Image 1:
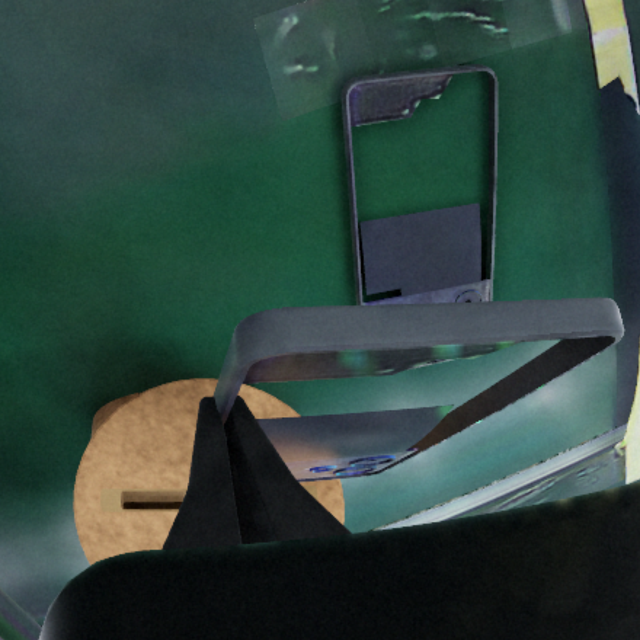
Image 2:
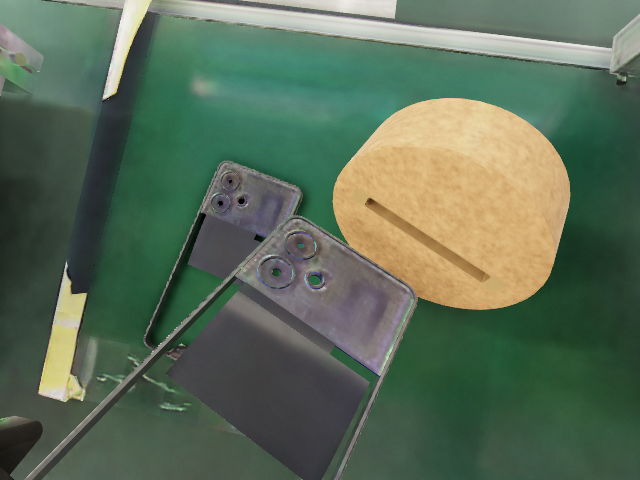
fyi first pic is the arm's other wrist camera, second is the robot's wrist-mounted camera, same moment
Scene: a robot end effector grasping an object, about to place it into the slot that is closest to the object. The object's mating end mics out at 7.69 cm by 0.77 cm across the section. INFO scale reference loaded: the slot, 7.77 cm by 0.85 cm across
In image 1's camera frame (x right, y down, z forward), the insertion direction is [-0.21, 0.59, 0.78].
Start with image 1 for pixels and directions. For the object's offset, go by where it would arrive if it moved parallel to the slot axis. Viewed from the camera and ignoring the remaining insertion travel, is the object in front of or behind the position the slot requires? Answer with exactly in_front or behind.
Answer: behind
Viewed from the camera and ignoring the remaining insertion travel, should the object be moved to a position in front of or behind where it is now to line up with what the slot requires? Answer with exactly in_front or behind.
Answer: in_front
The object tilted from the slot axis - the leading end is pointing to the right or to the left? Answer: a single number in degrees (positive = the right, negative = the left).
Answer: -4
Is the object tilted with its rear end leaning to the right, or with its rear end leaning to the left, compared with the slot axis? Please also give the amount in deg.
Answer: right, 4°
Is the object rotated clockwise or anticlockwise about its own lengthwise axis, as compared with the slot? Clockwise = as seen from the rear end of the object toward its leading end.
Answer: anticlockwise
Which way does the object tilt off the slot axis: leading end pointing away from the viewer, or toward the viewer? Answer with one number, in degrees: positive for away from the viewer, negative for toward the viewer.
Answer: 8
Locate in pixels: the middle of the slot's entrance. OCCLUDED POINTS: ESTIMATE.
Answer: (210, 499)
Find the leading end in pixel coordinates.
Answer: (286, 474)
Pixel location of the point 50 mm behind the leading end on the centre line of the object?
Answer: (313, 449)
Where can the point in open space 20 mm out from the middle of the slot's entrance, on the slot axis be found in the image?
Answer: (213, 486)
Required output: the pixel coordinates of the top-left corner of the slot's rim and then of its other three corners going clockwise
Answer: (120, 490), (297, 488), (299, 506), (120, 509)
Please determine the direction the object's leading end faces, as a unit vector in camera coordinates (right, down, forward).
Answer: [-0.22, 0.46, 0.86]
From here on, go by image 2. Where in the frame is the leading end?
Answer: (354, 253)
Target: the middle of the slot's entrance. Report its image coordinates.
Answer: (425, 239)
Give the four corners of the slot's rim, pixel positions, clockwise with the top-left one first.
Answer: (368, 196), (491, 277), (482, 282), (363, 205)
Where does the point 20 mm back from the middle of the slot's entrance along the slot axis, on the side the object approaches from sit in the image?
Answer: (410, 265)
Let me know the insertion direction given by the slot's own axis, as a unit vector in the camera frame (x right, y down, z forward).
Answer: [0.53, -0.68, 0.50]
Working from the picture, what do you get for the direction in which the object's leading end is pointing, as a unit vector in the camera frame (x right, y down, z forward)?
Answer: [0.49, -0.60, 0.63]
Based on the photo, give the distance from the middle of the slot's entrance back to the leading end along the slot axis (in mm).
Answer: 33 mm
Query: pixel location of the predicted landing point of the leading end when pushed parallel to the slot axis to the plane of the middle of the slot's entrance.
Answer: (382, 211)
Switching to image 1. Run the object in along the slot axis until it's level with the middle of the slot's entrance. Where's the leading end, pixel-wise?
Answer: (274, 497)
